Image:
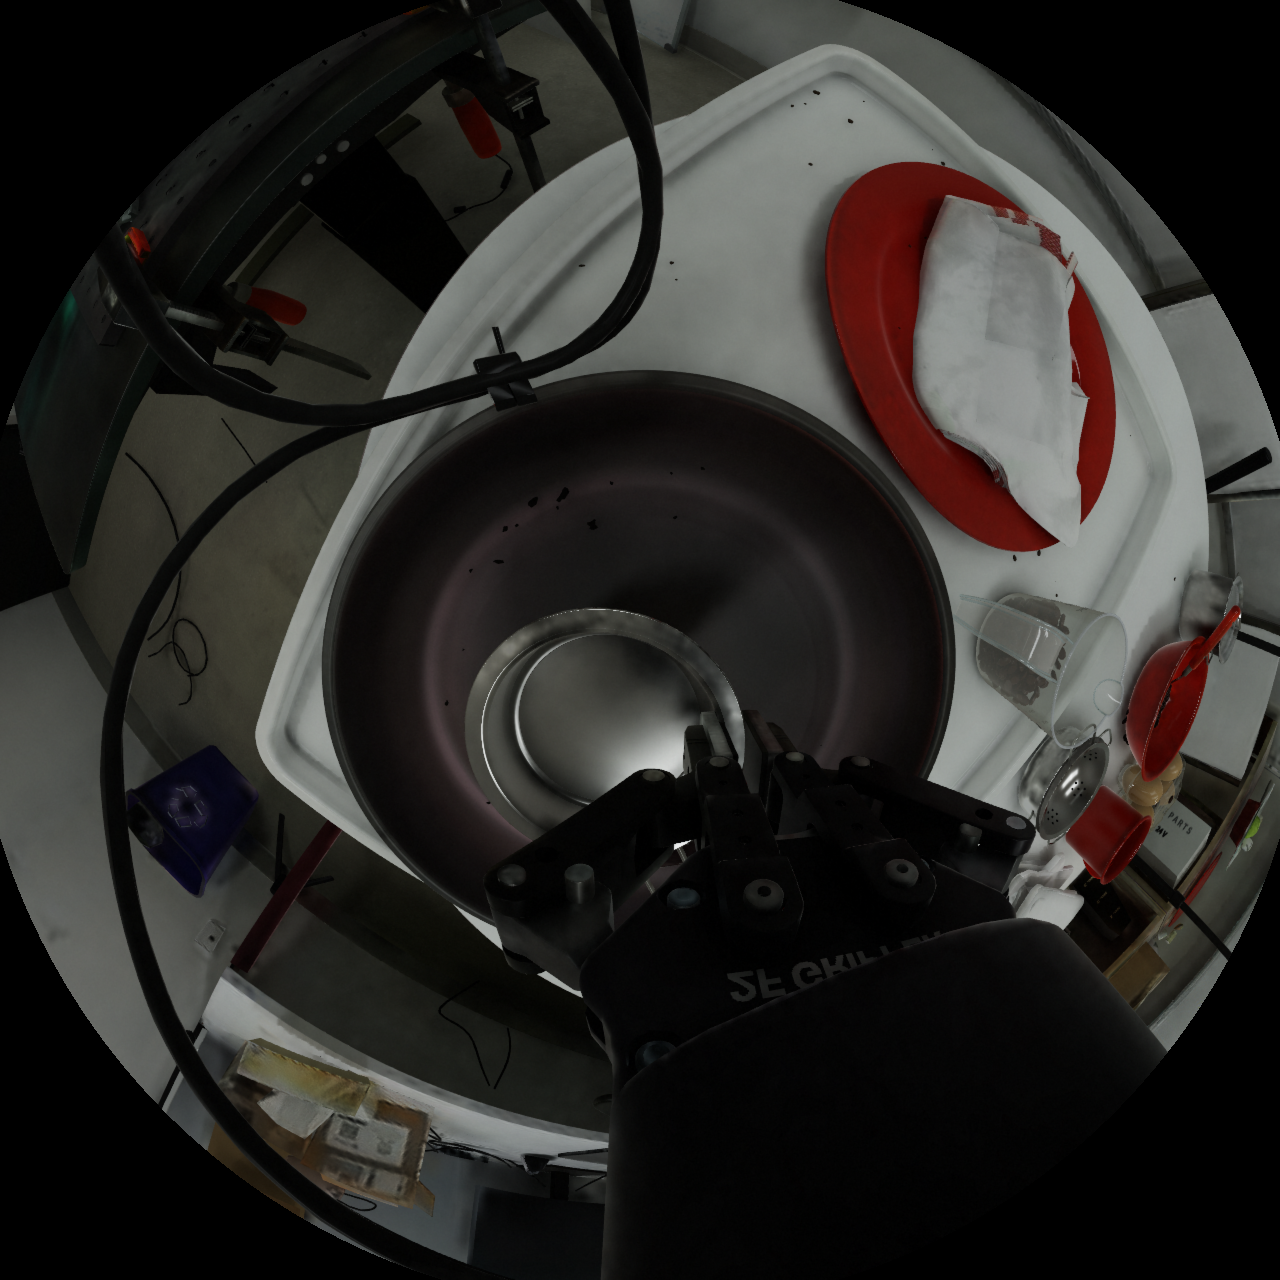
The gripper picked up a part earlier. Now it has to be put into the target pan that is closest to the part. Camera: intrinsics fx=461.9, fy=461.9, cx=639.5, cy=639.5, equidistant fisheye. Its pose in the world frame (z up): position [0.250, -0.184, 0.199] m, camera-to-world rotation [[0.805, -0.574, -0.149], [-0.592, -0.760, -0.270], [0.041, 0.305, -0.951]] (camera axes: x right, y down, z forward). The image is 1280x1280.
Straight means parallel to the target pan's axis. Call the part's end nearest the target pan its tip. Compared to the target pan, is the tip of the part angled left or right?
Right.
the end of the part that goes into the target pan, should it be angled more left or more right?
left
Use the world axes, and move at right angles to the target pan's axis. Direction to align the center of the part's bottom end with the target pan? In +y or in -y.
-y
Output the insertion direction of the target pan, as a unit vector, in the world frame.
[0.00, 0.00, -1.00]
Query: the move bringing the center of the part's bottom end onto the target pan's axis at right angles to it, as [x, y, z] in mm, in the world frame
[1.6, -26.1, 0.0]
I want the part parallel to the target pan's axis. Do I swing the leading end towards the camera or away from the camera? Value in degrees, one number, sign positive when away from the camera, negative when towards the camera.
-5
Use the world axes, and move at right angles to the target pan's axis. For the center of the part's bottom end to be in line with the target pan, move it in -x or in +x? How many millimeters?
2 mm +x
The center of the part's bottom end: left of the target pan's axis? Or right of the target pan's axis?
left
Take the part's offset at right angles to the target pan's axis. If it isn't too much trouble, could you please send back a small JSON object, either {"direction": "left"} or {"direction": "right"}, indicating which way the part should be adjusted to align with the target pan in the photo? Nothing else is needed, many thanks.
{"direction": "right"}
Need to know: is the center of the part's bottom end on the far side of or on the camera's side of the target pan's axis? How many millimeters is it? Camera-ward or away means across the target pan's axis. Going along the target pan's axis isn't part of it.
21 mm to the camera's side
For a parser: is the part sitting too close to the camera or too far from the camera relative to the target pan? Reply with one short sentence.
It is too close to the camera.
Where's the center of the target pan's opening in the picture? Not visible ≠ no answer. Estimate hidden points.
[649, 757]
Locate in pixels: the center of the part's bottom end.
[608, 724]
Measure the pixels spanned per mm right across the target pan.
2.3
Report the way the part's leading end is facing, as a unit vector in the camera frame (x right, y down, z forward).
[0.05, -0.23, 0.97]
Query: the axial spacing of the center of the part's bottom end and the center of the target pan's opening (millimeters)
6
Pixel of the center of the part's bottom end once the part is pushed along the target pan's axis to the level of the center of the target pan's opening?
[608, 717]
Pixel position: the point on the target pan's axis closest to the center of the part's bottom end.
[649, 765]
